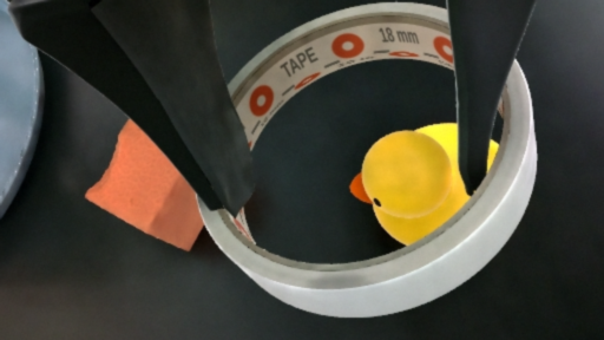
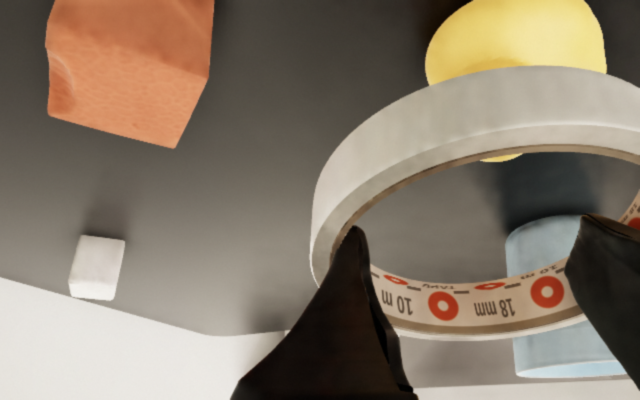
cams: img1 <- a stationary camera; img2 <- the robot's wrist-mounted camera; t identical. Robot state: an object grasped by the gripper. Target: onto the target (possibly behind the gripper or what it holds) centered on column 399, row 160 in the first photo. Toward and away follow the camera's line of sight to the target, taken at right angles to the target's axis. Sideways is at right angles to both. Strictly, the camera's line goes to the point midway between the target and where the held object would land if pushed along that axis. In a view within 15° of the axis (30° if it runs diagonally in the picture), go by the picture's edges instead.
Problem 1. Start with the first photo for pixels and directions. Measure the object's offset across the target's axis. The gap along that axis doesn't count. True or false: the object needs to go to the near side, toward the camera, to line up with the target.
False
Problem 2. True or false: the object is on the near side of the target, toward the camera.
True
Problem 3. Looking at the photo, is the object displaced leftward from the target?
Yes
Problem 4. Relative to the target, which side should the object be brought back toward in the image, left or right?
Right
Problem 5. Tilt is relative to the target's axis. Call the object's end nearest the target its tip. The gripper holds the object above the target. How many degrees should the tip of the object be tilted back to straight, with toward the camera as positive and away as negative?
-13°
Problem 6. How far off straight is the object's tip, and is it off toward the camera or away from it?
13°, toward the camera
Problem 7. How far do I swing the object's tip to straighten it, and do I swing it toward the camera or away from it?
13°, away from the camera
